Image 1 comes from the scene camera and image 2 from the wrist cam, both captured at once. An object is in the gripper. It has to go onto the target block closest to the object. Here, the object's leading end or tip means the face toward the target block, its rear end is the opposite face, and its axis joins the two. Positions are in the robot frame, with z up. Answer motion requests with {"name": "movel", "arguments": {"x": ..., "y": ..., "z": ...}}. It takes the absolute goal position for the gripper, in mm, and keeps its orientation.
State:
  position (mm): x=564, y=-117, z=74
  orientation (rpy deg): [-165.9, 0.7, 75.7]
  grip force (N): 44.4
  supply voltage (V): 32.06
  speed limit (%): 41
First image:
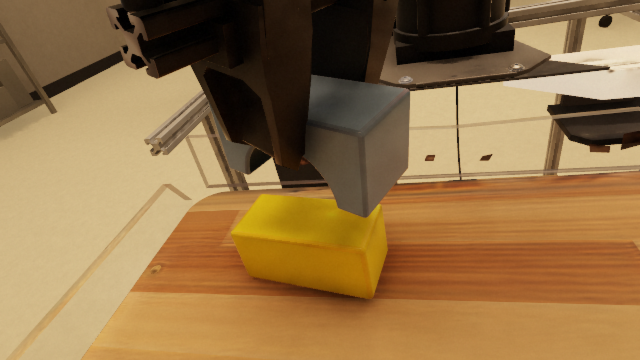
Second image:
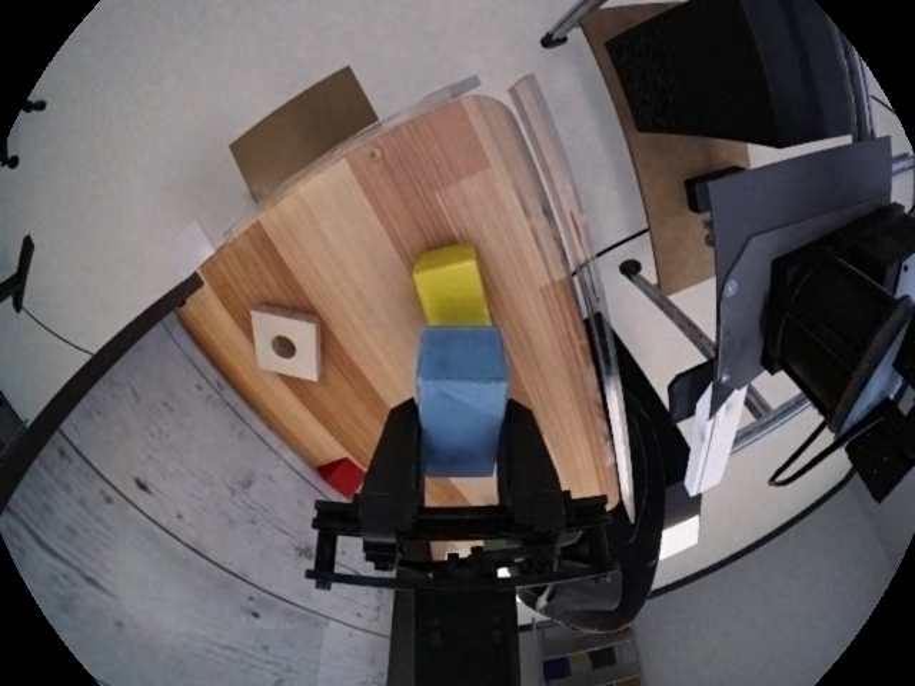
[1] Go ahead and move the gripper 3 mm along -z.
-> {"name": "movel", "arguments": {"x": 564, "y": -117, "z": 71}}
